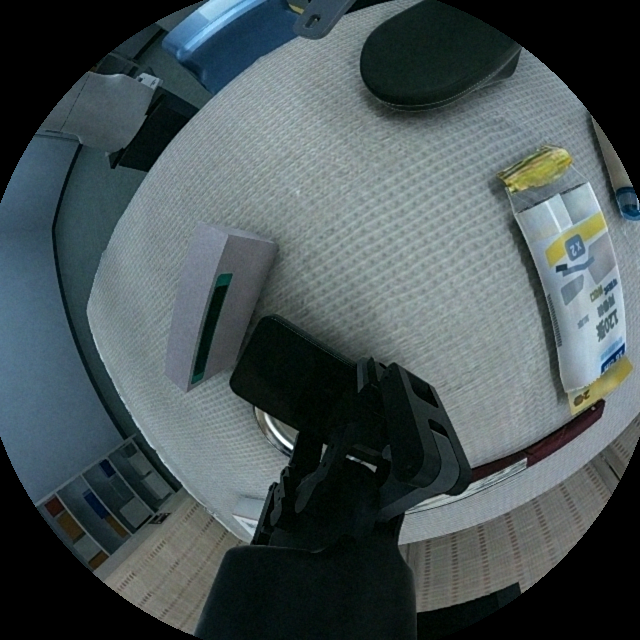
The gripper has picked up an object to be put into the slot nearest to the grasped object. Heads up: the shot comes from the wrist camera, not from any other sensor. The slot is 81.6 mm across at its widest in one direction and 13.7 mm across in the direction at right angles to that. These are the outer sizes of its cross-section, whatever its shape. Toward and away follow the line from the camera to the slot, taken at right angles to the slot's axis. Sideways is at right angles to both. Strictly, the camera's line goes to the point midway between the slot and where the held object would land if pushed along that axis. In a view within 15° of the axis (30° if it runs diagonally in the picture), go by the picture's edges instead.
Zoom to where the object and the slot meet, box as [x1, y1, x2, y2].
[70, 200, 410, 540]
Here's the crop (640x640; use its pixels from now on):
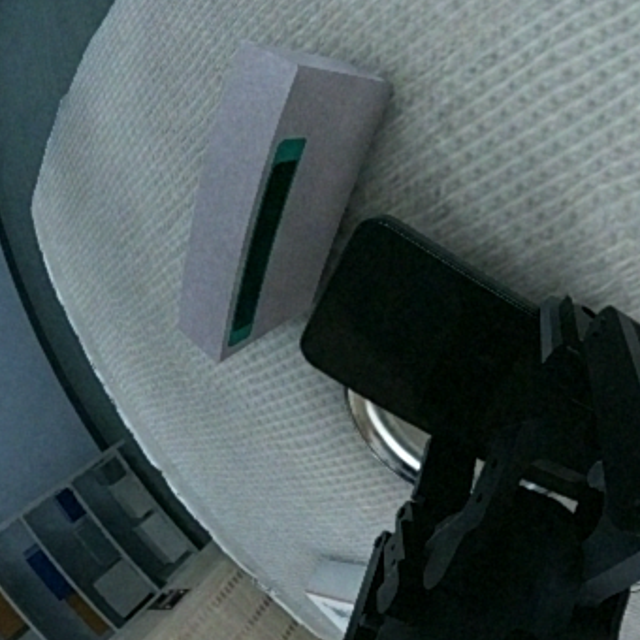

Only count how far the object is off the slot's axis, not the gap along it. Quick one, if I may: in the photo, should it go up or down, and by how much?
Down, 4.7 mm

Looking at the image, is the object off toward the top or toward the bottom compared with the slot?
It's off toward the top of the image.

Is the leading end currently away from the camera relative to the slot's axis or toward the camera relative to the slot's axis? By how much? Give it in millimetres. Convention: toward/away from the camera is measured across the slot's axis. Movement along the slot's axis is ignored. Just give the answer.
toward, 1.9 mm

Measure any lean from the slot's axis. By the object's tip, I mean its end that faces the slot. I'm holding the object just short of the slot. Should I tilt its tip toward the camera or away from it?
Away from the camera.

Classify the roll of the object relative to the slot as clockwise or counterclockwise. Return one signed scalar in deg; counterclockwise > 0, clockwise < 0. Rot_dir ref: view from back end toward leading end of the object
1

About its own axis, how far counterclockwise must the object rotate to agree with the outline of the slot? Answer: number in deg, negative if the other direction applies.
-1

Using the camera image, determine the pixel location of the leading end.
x=326, y=285

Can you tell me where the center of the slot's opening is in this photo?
x=259, y=253

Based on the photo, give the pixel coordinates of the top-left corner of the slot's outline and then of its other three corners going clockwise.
x=275, y=162, x=297, y=159, x=251, y=322, x=231, y=333

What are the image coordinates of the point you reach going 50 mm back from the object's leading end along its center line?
x=439, y=354

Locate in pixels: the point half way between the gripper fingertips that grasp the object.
x=504, y=383

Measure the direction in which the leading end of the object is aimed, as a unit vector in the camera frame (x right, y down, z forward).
[-0.85, -0.53, -0.07]
